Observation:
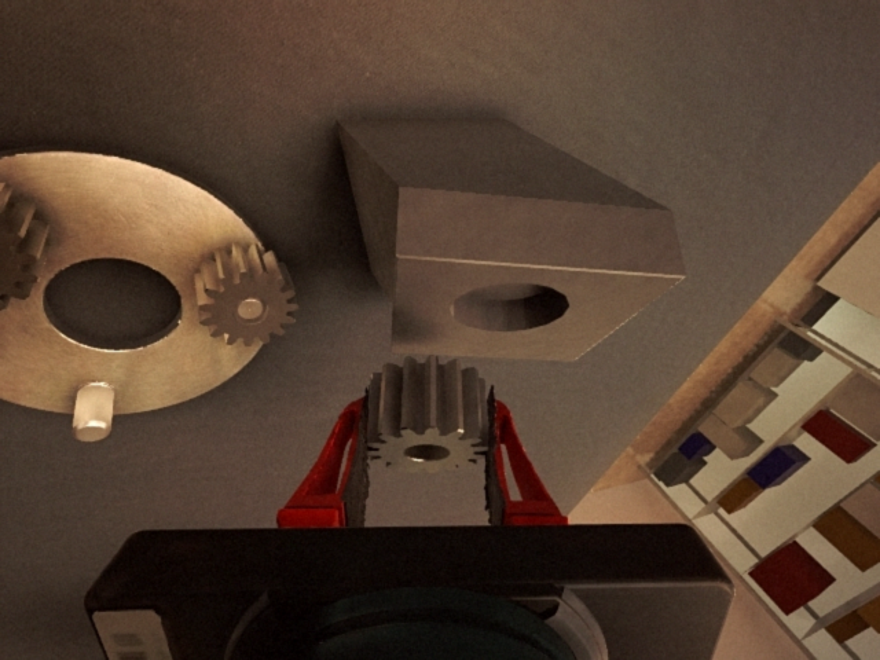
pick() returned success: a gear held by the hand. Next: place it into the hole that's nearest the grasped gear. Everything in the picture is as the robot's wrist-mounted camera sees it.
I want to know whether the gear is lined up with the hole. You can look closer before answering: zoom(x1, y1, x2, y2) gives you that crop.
zoom(240, 90, 710, 560)
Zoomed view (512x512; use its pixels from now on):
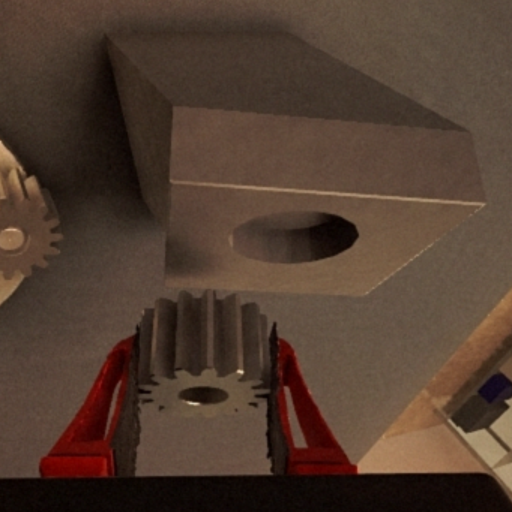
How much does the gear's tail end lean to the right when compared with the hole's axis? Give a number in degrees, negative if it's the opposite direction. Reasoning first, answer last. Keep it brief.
Leading end at (203, 322)
20 mm back along its center line: (203, 379)
If it were straight, that would be at (202, 383)
The difference has a component of 2.2 px to the right
At about 3.15 px/mm, that's 2.2 / 3.15 = 0.7 mm
Its tail end leans asin(0.7 / 20) = 2° that way, so its leading end points to the left
So: 2
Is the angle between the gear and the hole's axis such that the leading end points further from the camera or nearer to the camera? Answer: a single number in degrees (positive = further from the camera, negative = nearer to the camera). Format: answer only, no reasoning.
14
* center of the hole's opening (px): (292, 240)
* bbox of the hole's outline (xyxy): [229, 211, 357, 263]
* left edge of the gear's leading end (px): (141, 324)
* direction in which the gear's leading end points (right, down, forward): [-0.01, -0.81, 0.58]
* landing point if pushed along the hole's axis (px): (205, 238)
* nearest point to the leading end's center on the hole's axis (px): (296, 323)
